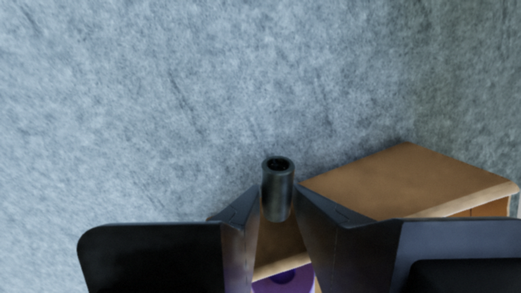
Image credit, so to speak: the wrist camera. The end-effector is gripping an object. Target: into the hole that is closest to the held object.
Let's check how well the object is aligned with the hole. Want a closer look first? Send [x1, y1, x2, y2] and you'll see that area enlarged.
[170, 103, 360, 293]
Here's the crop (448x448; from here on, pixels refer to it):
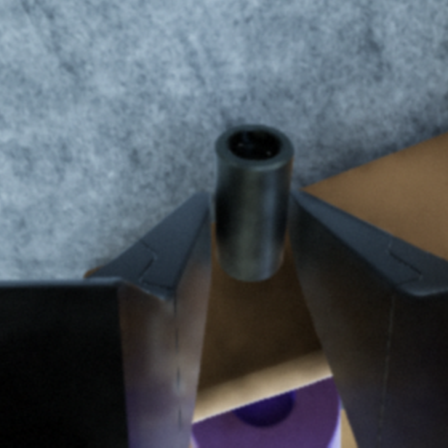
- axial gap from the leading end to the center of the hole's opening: 5.29 cm
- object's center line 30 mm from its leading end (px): (253, 164)
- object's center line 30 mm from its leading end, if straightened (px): (239, 155)
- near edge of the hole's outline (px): (263, 427)
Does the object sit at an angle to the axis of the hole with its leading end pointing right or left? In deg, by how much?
left, 6°
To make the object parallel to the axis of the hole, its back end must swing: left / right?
left
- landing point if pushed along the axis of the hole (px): (262, 389)
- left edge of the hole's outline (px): (225, 391)
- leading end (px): (248, 254)
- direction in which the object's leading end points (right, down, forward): [0.01, 0.88, 0.48]
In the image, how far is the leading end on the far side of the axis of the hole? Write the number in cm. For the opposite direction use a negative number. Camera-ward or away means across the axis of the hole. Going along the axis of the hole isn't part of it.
-0.03
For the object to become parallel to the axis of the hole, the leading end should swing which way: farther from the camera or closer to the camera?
closer
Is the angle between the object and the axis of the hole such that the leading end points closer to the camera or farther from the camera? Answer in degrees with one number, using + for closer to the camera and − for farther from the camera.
-9
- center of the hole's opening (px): (260, 388)
